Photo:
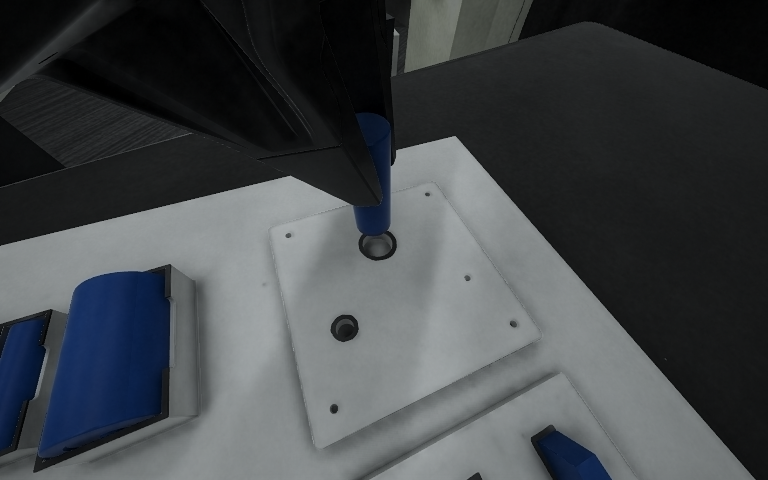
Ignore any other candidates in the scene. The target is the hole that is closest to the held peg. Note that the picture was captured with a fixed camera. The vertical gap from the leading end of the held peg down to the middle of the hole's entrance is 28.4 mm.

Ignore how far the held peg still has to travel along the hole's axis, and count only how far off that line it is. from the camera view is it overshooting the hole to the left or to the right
to the left

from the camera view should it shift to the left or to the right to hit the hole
to the right

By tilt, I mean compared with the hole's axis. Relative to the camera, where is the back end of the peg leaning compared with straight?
Toward the camera

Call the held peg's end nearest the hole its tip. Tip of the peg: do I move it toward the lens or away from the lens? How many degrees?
Toward the lens, 2°

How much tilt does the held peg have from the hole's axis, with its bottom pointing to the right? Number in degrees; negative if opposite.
4

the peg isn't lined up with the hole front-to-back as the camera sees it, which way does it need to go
back, away from the camera

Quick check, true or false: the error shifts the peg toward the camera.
True
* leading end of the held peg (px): (373, 222)
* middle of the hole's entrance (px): (377, 243)
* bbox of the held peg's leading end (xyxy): [356, 208, 390, 237]
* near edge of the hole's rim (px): (377, 256)
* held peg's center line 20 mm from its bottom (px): (370, 193)
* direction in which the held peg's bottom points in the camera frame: [0.03, 0.51, 0.86]
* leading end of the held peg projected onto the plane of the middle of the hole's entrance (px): (373, 252)
